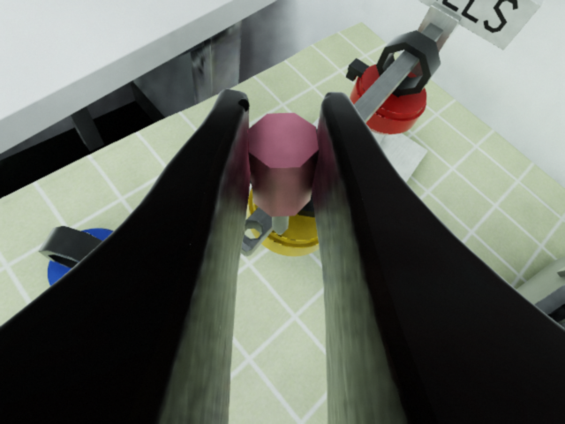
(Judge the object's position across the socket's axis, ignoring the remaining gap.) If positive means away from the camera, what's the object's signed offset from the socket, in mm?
-2.7 mm
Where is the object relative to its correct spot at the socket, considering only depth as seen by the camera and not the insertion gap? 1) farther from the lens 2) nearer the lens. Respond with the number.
2
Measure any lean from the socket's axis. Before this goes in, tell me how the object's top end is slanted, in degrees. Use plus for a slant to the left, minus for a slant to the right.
+7.8°
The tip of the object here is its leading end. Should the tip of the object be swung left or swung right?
It should be swung left.
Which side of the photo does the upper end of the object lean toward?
The left.
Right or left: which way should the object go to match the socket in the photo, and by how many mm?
Left, 9.1 mm
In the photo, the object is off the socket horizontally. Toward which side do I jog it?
The left side
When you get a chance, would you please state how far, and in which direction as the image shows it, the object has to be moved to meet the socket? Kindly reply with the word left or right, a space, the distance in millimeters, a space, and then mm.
left 9.1 mm
